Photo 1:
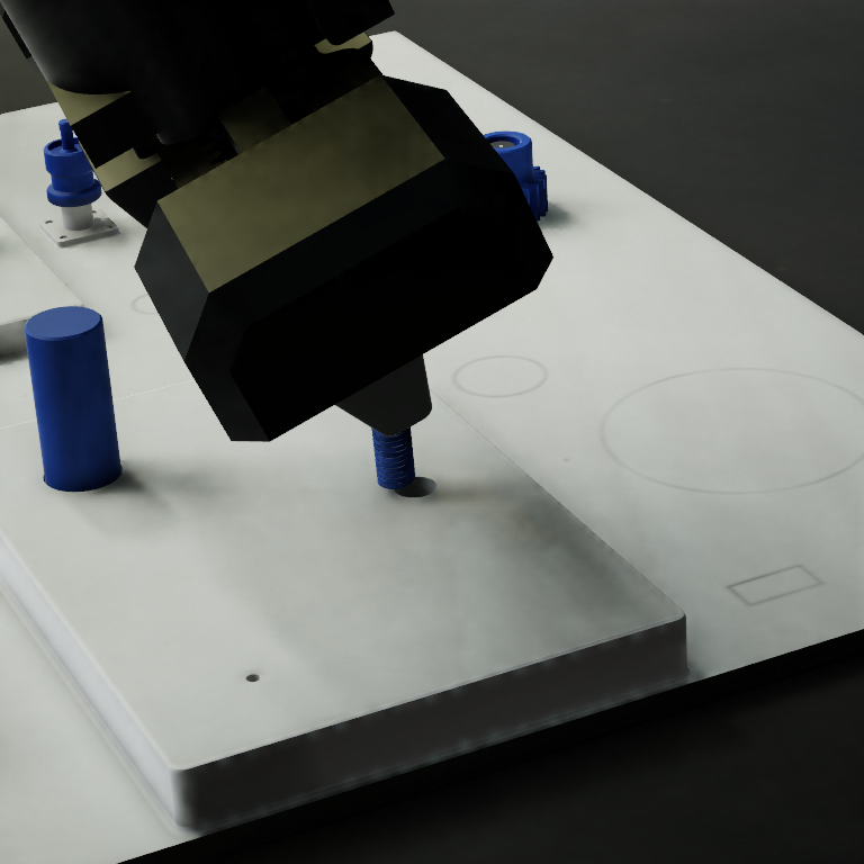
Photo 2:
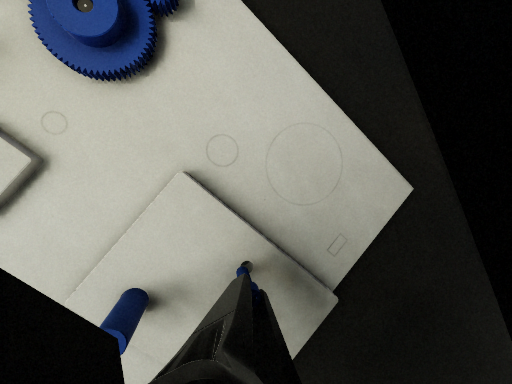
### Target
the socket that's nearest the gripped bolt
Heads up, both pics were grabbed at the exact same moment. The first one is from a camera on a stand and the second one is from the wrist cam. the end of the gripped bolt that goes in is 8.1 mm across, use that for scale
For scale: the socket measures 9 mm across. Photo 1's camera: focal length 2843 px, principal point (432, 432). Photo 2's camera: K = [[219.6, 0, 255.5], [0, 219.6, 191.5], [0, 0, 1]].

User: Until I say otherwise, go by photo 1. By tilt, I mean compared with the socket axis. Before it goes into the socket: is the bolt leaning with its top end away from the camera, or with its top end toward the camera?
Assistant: toward
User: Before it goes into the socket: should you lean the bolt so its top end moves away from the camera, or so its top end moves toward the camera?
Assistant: away
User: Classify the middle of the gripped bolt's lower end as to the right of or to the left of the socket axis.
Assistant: left
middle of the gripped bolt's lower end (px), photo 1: (396, 478)
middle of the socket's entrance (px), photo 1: (415, 486)
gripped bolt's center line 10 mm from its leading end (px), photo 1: (392, 438)
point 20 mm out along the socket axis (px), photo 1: (409, 401)
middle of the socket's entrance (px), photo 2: (246, 267)
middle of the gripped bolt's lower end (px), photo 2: (242, 271)
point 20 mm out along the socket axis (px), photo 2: (252, 281)
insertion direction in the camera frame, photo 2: [-0.20, -0.09, 0.98]
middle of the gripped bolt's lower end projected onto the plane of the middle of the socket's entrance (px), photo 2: (241, 269)
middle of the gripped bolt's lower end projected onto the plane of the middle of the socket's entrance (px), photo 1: (397, 487)
